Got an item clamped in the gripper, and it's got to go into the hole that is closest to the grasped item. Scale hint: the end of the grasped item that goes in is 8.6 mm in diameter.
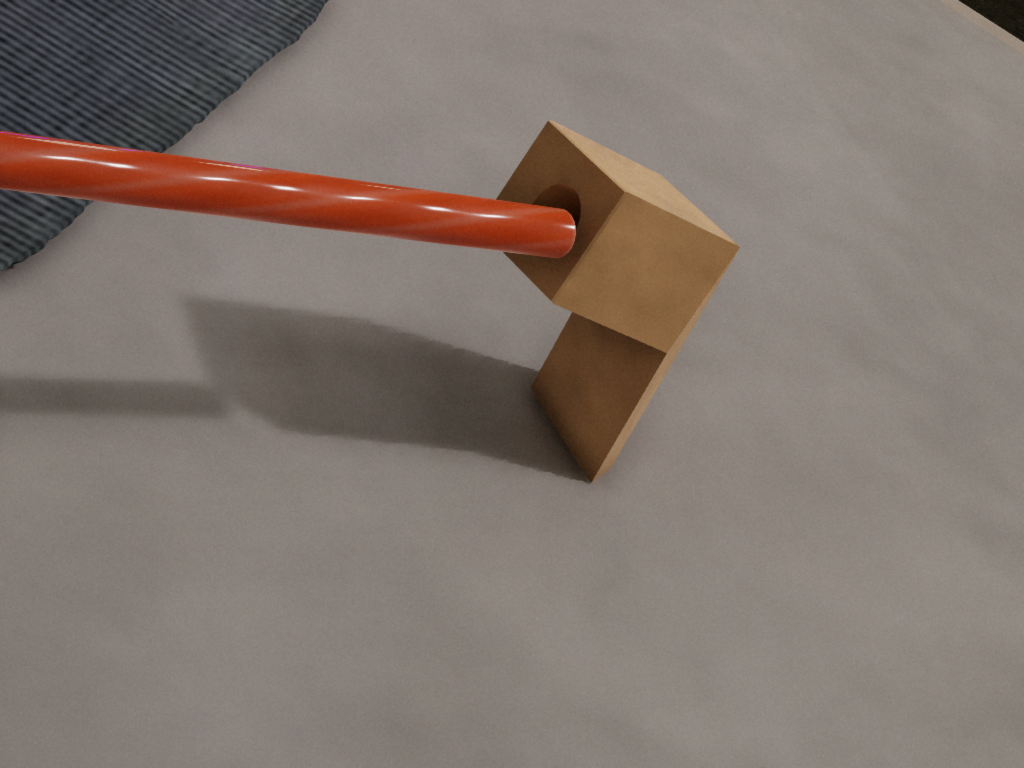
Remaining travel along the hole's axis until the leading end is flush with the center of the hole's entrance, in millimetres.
5.4 mm
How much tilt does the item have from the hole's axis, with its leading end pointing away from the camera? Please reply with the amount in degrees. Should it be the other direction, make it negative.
-1
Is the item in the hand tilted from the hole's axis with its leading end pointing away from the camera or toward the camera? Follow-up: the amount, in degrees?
toward, 1°
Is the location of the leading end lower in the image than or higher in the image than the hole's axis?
lower
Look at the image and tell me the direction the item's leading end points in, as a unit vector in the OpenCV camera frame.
[0.78, 0.07, 0.63]
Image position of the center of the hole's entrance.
(552, 219)
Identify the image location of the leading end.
(560, 233)
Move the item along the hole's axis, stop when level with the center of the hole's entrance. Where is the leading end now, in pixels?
(581, 243)
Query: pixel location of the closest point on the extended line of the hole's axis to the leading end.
(531, 210)
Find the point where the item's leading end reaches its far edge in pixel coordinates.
(546, 226)
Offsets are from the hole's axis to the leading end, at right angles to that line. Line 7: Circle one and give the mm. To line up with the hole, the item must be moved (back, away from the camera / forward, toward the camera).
Back, away from the camera, 9.5 mm
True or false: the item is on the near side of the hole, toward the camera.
True
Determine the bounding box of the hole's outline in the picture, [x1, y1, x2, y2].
[524, 183, 580, 255]
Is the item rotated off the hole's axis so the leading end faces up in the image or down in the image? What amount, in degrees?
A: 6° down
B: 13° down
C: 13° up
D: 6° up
C
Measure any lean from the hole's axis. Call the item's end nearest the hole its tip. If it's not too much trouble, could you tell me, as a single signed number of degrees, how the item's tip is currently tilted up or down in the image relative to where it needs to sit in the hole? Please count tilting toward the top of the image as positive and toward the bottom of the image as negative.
+13°
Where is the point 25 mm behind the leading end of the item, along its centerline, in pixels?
(446, 218)
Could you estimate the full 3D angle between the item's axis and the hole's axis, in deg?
13°
